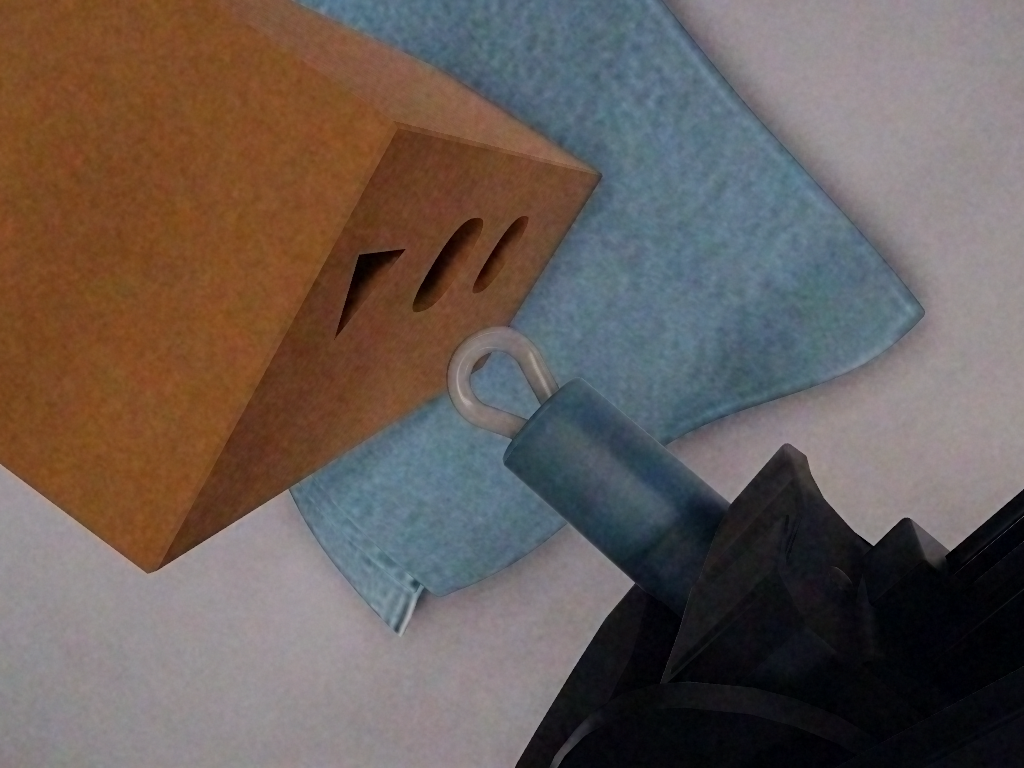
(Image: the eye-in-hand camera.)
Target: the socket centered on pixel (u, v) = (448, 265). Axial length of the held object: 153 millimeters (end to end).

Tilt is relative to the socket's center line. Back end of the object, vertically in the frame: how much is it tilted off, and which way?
6.3°, down
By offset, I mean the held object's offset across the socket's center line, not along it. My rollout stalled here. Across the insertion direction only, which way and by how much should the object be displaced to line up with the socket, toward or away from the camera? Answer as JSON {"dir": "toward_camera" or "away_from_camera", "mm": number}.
{"dir": "away_from_camera", "mm": 18.8}
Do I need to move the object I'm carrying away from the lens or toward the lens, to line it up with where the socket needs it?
I need to move it away from the lens.
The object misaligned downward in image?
Yes
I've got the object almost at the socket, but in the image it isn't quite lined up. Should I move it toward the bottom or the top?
top
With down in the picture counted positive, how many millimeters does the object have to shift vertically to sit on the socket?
-8.0 mm
